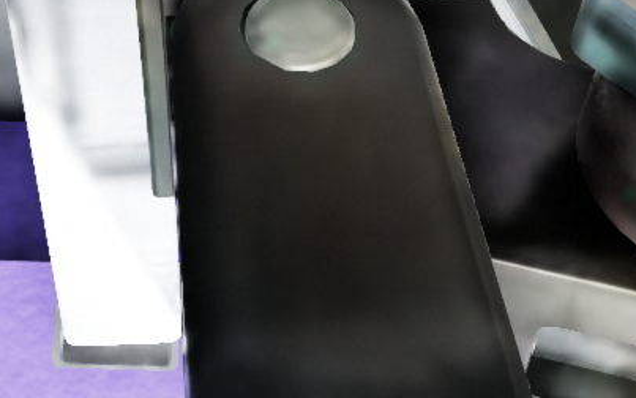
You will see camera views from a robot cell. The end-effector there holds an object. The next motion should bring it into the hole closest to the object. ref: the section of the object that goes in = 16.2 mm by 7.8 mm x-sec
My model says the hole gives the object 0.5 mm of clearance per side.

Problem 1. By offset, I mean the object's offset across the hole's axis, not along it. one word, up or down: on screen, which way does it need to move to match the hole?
up

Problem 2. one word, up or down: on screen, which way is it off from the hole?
down

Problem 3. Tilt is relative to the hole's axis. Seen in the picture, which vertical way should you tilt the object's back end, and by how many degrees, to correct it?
Down, 17°

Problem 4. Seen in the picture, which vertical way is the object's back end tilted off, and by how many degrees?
Up, 17°

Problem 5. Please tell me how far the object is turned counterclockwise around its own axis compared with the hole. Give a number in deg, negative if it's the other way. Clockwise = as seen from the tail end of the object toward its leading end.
+5

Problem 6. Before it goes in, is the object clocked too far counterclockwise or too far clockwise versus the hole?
counterclockwise

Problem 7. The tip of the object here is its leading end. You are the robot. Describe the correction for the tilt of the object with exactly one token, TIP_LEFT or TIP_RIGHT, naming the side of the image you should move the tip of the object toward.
TIP_LEFT

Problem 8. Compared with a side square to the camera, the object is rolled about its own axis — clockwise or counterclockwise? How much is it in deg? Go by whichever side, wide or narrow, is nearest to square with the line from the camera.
clockwise, 4°
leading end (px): [125, 322]
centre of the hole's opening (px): [116, 334]
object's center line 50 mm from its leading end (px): [101, 86]
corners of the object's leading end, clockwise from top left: [70, 300], [178, 292], [182, 344], [70, 352]

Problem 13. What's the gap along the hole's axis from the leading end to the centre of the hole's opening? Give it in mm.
Hard to tell when looking along the axis: about 10 to 29 mm. A side view would help.
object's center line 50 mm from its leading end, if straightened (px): [132, 208]
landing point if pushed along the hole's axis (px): [123, 347]
